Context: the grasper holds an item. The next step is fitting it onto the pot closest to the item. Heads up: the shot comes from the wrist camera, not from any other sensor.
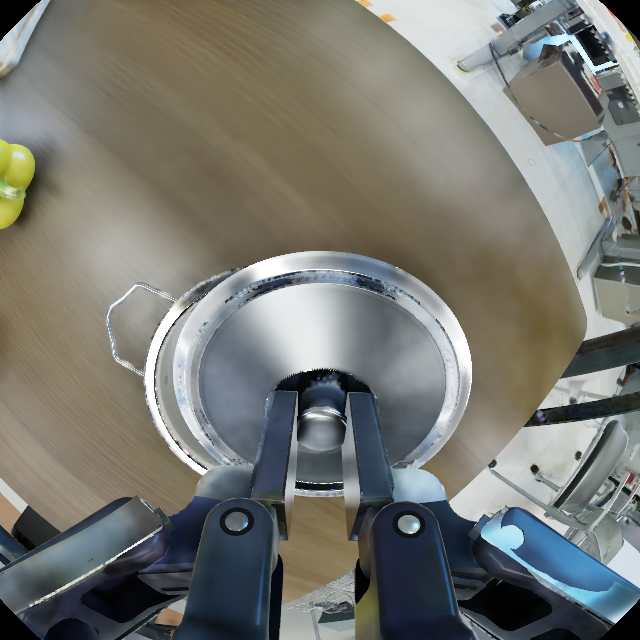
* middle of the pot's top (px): (270, 402)
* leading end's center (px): (322, 407)
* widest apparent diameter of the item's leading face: 290 px
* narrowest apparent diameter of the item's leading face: 239 px
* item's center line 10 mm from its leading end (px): (321, 429)
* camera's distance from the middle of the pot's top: 11.1 cm
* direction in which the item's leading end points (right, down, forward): [0.01, -0.38, 0.93]
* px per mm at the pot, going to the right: 2.7
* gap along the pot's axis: 16.3 mm
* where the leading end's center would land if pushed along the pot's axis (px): (314, 386)
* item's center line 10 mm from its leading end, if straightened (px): (327, 424)
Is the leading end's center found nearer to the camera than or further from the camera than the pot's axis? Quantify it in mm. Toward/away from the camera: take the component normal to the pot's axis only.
nearer, 3.9 mm
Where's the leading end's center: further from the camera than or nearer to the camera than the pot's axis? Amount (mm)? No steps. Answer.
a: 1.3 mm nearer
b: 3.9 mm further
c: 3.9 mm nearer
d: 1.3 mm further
c
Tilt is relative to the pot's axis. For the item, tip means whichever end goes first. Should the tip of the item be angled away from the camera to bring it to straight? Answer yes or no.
yes
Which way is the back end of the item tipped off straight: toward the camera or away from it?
The back end is tipped away from the camera.
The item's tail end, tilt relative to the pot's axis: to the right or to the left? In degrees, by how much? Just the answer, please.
left, 11°
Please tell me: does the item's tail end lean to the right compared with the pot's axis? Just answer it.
no
